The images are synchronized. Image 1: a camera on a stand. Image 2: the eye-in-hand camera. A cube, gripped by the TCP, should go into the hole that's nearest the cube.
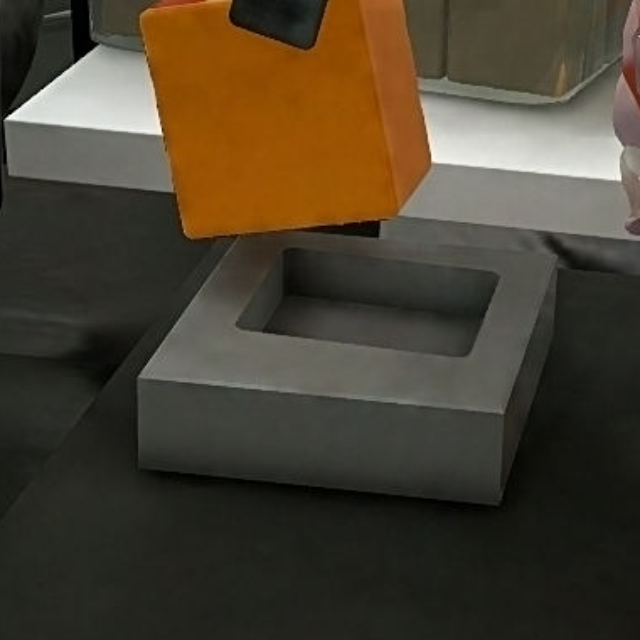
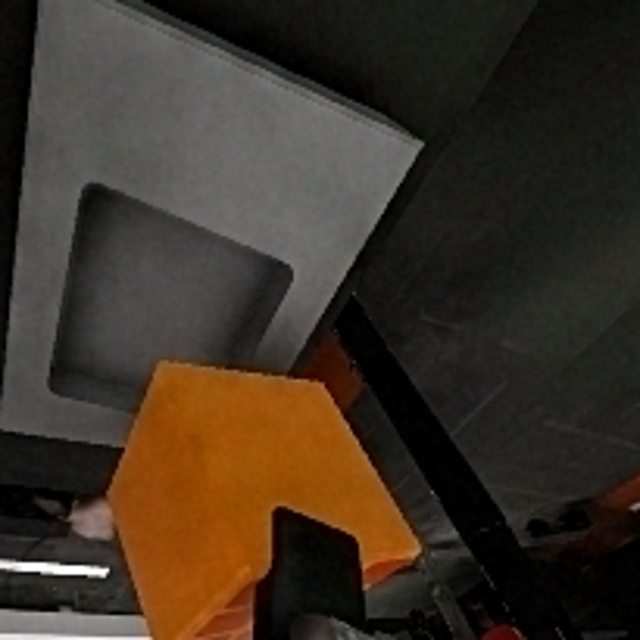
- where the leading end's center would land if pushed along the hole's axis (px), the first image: x=311, y=262

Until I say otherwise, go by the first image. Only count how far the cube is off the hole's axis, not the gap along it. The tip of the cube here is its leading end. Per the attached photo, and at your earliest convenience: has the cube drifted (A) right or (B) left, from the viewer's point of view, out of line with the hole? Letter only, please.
B

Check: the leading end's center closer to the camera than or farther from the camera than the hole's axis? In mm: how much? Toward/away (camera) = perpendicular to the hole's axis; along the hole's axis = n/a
25 mm farther

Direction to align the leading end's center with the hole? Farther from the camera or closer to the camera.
closer
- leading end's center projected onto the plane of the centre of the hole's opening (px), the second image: x=199, y=406

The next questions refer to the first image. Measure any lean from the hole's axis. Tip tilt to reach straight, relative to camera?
7° away from the camera.

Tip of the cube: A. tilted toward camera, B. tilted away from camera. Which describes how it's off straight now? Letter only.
A
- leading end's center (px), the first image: x=312, y=205
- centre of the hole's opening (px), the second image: x=163, y=334
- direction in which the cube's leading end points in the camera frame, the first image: [0.16, 0.95, 0.26]
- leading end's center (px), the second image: x=208, y=438
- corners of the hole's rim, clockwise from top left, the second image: x=82, y=180, x=306, y=253, x=214, y=431, x=43, y=402

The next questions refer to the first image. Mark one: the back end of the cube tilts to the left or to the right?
left

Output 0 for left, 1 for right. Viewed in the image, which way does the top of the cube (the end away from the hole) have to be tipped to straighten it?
1
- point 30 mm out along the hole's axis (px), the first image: x=375, y=181
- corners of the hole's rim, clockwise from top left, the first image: x=284, y=247, x=504, y=267, x=468, y=357, x=227, y=334
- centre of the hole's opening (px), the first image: x=371, y=299

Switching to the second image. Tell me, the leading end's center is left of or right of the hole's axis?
right

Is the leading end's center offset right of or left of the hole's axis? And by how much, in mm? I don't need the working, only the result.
5 mm right

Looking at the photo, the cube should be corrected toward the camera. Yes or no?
Yes

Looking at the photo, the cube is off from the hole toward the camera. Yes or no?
No
